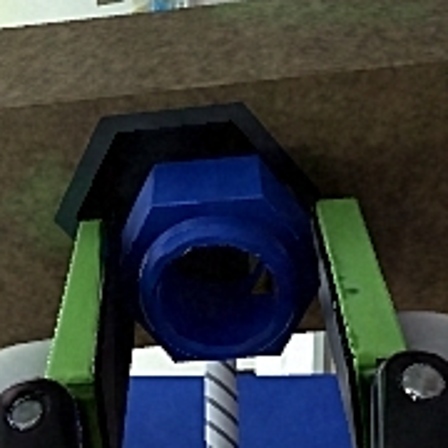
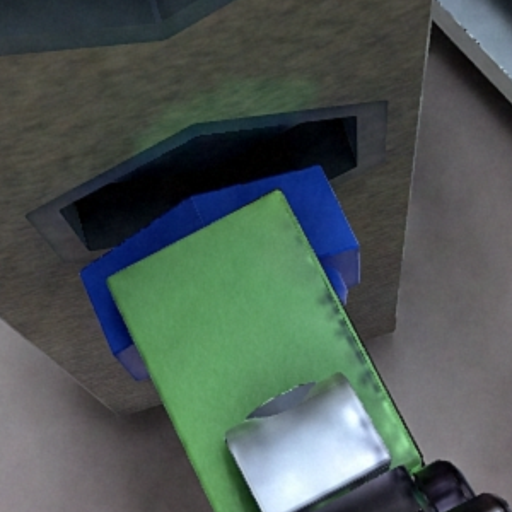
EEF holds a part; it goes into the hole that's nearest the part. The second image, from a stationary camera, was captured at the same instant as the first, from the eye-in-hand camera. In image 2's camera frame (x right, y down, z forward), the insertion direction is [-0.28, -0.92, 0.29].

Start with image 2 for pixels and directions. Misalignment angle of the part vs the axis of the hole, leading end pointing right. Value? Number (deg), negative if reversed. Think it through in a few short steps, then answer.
Leading end at [206, 237]
10 mm back along its center line: [236, 303]
If it were straight, that would be at [228, 306]
The difference has a component of 8.8 px right
At about 7.54 px/mm, that's 8.8 / 7.54 = 1.2 mm
Its back end leans asin(1.2 / 10) = 7° that way, so its leading end points left
=> -7

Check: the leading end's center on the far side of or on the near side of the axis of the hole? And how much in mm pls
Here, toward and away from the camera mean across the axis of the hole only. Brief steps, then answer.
Image 2: leading end at [206, 237], hole at [215, 187]
Image 1: leading end at [215, 235], hole at [186, 207]
Let g be the gap along the axis, d the offset away from image 2's camera, and s the offset to the right in image 2
s ≈ -3.1 mm
In image 2 it looks 6.1 mm out along the axis: 0.96 g + 0.29 d = 6.1
In image 1 it looks 5.5 mm across the axis (right is positive): 1.0 d - 0.07 s = 5.5
Solving: g = 4.8 mm, d = 5.3 mm
=> Far side, 5.3 mm

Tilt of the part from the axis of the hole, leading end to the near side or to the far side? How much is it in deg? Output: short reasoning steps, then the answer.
If it were straight, the part would be seen about 75° from end-on
It's seen about 74° from end-on
Its back end leans 75 - 74 = 1° to the near side, so its leading end points to the far side
=> Far side, 1°

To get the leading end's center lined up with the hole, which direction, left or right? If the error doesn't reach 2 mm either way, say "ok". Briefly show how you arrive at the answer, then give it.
Leading end at [206, 237], hole at [215, 187]
Gap along the axis ≈ 4.8 mm
Pushed straight in, it lands at [196, 204]
Its miss has a component of 22.8 px left
Scale that way ≈ 7.47 px/mm
Offset = 22.8 / 7.47 = 3.1 mm
=> Right
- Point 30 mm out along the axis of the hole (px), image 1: [191, 347]
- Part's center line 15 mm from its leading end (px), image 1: [218, 295]
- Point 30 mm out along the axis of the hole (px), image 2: [283, 404]
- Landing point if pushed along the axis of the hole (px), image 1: [213, 216]

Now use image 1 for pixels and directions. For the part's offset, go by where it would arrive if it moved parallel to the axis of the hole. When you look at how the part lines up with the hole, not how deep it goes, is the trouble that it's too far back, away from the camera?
Yes

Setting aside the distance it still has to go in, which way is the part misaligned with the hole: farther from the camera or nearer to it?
Farther
